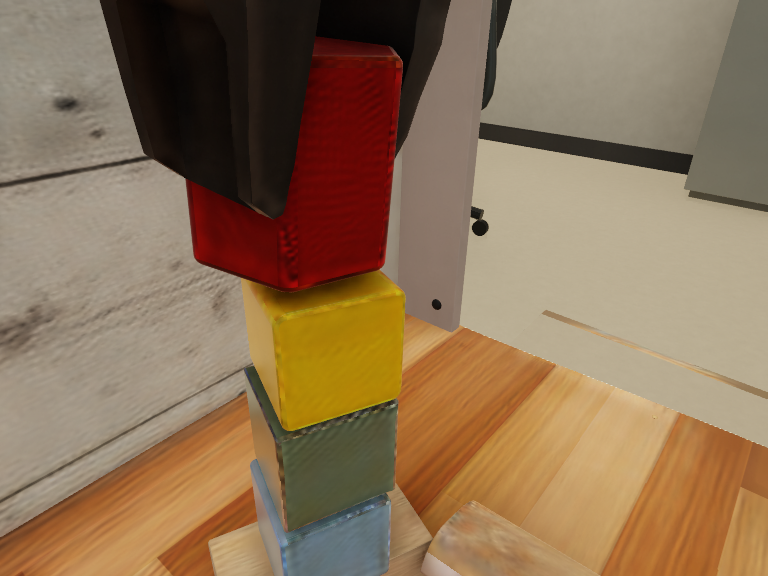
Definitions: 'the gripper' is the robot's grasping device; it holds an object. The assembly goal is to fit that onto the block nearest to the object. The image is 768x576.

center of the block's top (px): (318, 272)
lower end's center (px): (295, 246)
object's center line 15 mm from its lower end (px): (295, 180)
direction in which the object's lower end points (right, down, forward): [-0.08, 0.87, 0.49]
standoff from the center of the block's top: 4.9 mm
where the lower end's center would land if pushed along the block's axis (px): (296, 266)
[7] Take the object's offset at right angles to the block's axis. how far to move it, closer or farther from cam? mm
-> closer, 3.4 mm
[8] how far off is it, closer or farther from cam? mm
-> farther, 3.4 mm
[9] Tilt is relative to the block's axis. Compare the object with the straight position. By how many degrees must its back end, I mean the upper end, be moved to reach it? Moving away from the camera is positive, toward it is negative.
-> +1.9°
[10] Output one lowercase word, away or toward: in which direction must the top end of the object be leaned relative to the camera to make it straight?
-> away
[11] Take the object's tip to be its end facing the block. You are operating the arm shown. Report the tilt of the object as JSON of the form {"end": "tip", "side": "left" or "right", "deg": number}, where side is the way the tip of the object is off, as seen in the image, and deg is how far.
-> {"end": "tip", "side": "left", "deg": 3.2}
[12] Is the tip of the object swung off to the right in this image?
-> No.
